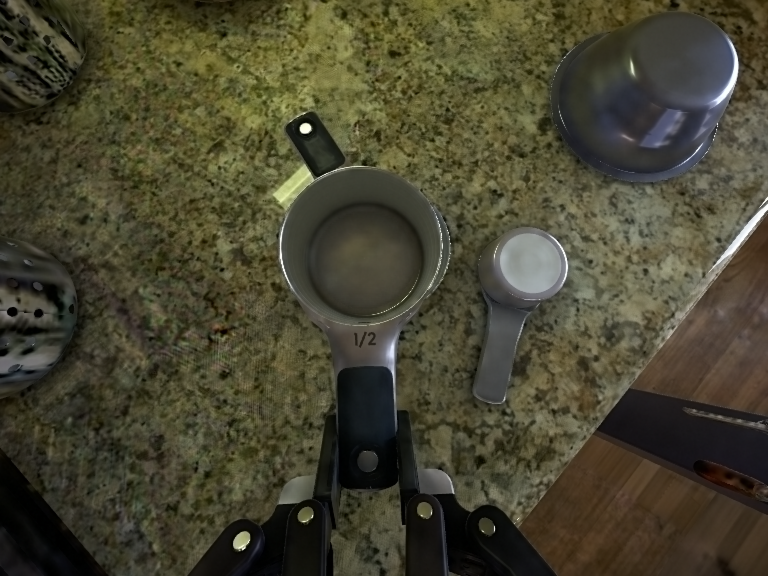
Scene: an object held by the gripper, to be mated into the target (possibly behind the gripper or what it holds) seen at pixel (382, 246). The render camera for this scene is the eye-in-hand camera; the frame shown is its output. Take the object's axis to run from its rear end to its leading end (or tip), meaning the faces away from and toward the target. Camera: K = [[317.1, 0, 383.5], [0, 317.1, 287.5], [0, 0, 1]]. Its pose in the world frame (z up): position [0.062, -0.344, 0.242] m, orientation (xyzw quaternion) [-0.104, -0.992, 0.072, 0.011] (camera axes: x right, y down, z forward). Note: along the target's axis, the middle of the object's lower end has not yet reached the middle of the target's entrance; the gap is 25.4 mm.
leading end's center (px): (365, 259)
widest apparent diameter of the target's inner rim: 132 px
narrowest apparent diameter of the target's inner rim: 127 px
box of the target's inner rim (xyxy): [316, 184, 448, 311]
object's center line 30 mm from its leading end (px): (360, 246)
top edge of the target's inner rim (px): (382, 184)
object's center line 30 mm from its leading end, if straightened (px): (361, 243)
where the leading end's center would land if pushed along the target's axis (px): (367, 268)
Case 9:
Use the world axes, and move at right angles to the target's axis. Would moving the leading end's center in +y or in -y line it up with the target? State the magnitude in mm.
-y, 12.2 mm
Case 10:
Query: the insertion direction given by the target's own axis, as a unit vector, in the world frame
[0.00, 0.00, -1.00]
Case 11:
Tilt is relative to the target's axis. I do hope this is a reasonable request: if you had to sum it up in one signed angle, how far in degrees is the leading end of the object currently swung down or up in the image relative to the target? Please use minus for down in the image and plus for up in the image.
+3°
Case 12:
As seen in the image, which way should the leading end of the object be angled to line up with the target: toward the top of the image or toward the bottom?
bottom
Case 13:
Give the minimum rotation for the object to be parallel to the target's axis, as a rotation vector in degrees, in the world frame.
[3, -1, 0]
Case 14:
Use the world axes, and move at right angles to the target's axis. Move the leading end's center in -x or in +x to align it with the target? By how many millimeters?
-x, 12.4 mm
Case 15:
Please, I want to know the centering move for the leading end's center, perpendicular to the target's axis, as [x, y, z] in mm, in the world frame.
[-12.4, -12.2, 0.0]
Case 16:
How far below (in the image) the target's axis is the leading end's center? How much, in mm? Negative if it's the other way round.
14.5
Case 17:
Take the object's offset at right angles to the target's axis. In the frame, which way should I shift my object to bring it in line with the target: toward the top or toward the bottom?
top
